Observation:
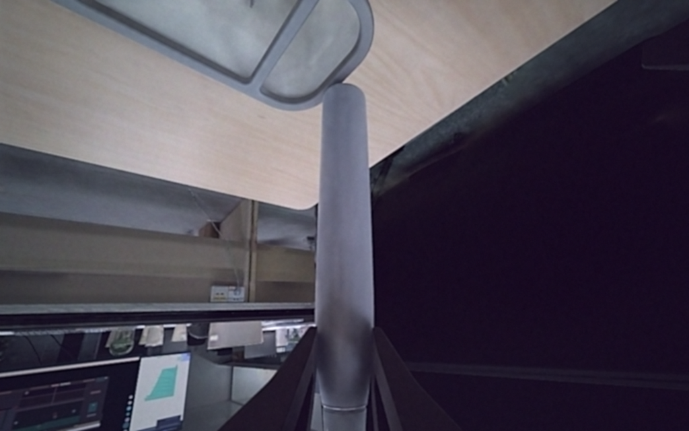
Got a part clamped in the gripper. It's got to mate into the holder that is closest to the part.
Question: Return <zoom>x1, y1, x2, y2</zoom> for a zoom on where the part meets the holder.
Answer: <zoom>170, 0, 480, 310</zoom>
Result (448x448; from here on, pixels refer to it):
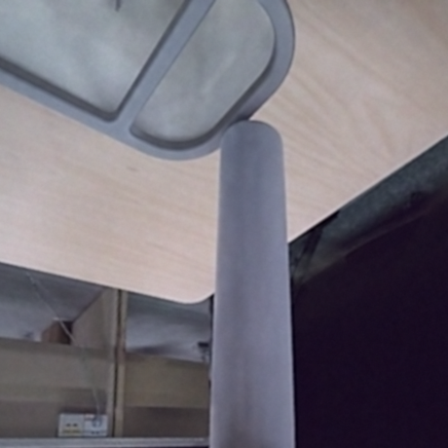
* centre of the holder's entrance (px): (205, 92)
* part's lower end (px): (252, 143)
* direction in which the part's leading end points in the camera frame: [0.00, -0.92, 0.38]
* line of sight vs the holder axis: 38 degrees
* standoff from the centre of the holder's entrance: 5 mm
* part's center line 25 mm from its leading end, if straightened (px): (257, 195)
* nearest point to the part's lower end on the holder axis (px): (206, 103)
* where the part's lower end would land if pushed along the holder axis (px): (250, 133)
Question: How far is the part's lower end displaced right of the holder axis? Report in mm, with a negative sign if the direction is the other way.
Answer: +15
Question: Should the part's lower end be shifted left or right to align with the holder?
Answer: left
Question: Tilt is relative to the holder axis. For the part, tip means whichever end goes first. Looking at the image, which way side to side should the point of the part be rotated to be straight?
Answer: Left
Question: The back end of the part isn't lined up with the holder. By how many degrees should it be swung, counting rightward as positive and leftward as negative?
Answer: +5°
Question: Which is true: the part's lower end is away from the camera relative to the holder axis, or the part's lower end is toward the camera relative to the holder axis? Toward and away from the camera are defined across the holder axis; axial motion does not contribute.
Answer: away
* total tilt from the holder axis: 5 degrees
